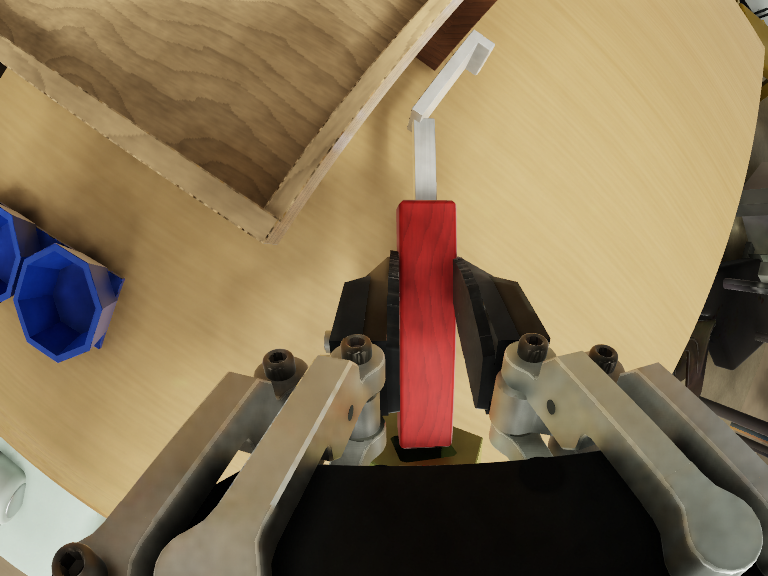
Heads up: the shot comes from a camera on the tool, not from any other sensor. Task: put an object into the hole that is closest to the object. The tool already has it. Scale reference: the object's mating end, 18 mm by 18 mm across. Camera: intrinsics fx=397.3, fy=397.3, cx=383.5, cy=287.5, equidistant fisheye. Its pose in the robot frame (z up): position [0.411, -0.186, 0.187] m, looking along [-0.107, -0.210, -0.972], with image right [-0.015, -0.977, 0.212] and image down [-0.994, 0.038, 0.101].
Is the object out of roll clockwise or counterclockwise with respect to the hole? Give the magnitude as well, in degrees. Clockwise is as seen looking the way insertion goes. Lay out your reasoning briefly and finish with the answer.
Across its leading end, its midline runs from (398, 438) to (448, 436)
Matched to the hole, that would run from (398, 440) to (447, 435)
So it's rolled about 9° clockwise
Answer: 9 degrees clockwise
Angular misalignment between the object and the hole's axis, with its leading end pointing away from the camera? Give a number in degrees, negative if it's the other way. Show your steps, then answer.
If it were straight, the object would be seen about 62° from end-on
It's seen about 63° from end-on
Its rear end leans 63 - 62 = 1° farther from the camera, so its leading end points closer to the camera
Answer: -1
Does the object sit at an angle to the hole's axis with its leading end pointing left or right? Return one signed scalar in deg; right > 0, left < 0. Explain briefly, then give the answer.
Leading end at (423, 437)
50 mm back along its center line: (425, 300)
If it were straight, that would be at (424, 300)
The difference has a component of 0.6 px right
At about 3.04 px/mm, that's 0.6 / 3.04 = 0.2 mm
Its rear end leans asin(0.2 / 50) = 0° that way
Answer: 0
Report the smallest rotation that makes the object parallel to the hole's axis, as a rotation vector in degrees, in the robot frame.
[0, 0, 0]
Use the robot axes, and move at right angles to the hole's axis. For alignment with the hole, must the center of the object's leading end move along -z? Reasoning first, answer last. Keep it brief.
Move right ≈ -0.3 mm, along [0.00, -0.95, 0.31]
Move farther from the camera ≈ -2.0 mm, along [0.00, -0.31, -0.95]
z: -0.3 × 0.31 + -2.0 × -0.95 = 1.8 mm
Answer: No
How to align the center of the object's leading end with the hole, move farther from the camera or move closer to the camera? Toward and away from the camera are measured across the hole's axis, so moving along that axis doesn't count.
Closer
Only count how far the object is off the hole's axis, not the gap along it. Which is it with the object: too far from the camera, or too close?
Too far from the camera, 2.0 mm.
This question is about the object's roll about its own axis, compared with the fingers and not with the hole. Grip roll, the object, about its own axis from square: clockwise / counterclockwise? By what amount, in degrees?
3 degrees counterclockwise
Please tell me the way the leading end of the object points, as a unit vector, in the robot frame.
[-1.00, 0.01, 0.01]
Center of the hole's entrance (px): (422, 445)
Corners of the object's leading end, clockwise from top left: (397, 428), (444, 426), (452, 448), (399, 450)
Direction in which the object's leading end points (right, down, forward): [0.01, 1.00, 0.10]
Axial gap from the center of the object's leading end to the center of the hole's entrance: 2.2 mm
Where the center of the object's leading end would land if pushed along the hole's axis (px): (423, 443)
